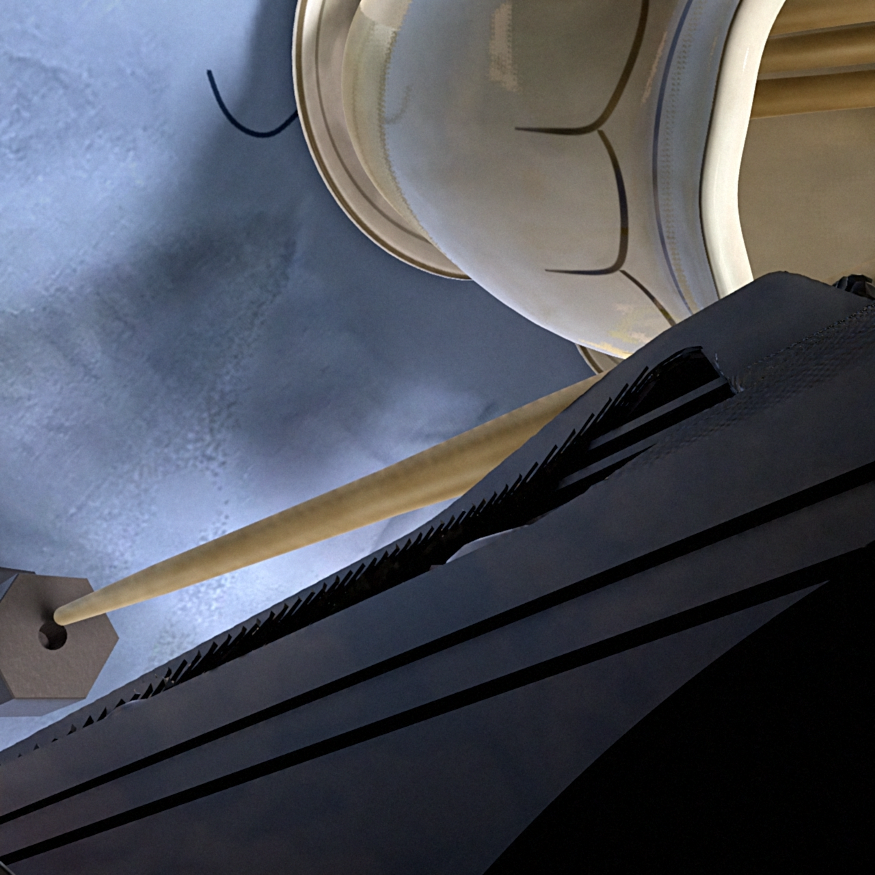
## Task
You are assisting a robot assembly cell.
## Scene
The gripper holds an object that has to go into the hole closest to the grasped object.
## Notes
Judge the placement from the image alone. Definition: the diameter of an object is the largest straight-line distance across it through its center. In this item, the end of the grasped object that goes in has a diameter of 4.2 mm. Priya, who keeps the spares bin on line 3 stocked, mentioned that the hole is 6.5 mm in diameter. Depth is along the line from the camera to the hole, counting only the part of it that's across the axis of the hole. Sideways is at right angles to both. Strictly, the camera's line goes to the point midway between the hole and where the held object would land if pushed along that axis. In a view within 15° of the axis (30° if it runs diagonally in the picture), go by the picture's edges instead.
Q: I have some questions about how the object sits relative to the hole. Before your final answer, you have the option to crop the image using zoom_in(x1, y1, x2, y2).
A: zoom_in(10, 560, 110, 660)
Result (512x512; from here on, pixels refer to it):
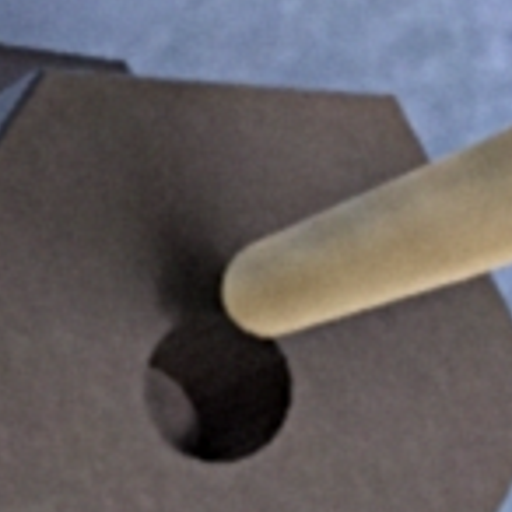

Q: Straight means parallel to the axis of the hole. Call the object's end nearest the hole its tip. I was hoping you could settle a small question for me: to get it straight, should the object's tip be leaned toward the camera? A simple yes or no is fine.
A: Yes

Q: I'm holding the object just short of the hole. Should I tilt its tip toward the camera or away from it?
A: Toward the camera.
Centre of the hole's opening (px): [218, 388]
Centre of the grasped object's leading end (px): [257, 293]
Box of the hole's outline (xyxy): [143, 312, 292, 463]
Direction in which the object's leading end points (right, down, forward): [-0.63, 0.26, 0.73]
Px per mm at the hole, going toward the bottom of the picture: 23.4
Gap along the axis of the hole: 6 mm
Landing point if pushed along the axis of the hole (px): [204, 321]
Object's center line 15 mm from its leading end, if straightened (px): [410, 211]
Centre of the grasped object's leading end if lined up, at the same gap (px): [272, 360]
